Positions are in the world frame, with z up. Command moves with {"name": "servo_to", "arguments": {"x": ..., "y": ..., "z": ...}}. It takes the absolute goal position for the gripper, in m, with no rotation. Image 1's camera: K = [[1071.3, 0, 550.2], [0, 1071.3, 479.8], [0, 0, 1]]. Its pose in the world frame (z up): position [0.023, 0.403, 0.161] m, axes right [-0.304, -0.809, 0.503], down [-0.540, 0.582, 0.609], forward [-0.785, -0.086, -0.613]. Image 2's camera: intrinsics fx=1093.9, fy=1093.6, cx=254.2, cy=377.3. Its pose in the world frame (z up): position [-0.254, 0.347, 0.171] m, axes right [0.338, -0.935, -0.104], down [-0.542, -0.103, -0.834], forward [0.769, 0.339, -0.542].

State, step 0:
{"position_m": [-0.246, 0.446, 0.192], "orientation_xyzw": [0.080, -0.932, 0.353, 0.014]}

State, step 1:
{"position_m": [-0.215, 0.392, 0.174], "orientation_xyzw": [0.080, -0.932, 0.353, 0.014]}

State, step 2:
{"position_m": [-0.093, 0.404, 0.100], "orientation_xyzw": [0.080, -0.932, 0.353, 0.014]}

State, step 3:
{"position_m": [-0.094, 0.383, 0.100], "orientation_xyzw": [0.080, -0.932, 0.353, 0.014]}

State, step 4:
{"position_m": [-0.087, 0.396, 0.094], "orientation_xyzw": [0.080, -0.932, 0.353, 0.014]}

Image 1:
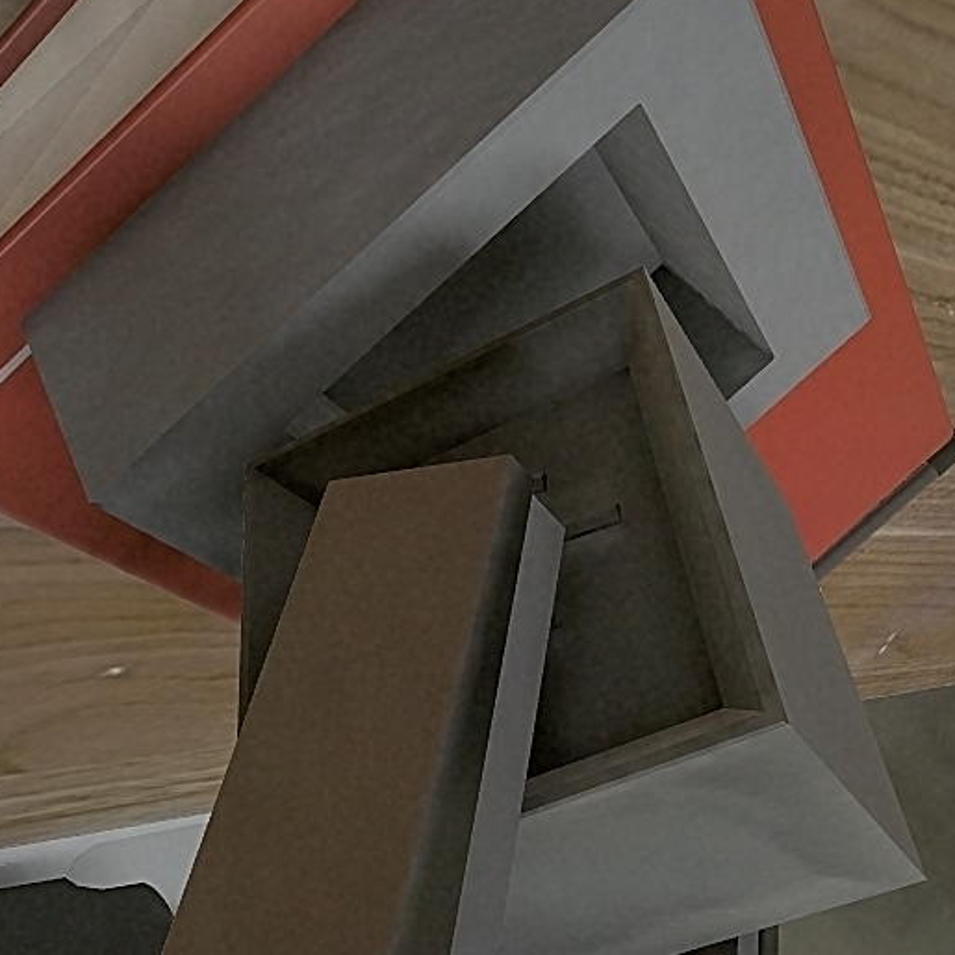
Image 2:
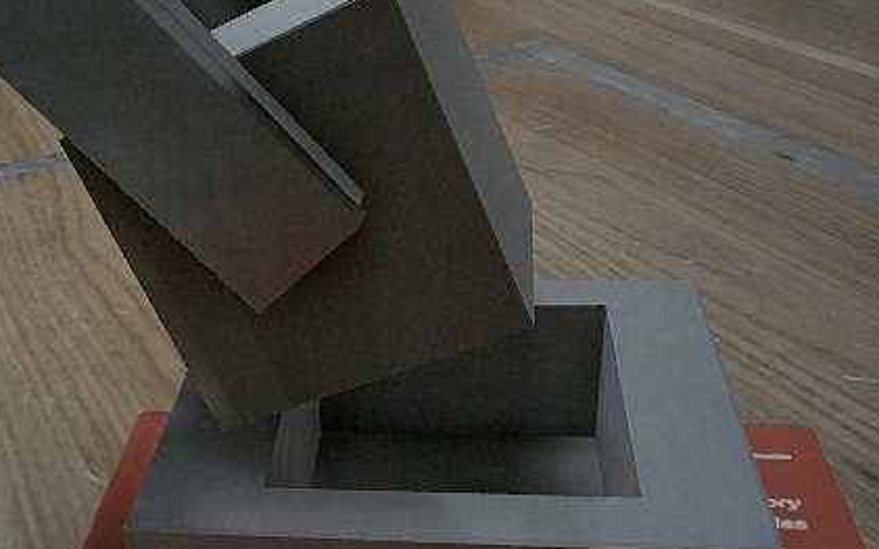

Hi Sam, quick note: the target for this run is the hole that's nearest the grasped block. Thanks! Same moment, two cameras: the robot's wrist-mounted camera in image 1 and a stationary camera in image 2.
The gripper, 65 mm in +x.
{"name": "servo_to", "arguments": {"x": -0.022, "y": 0.396, "z": 0.094}}
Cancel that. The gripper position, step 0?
[-0.246, 0.446, 0.192]
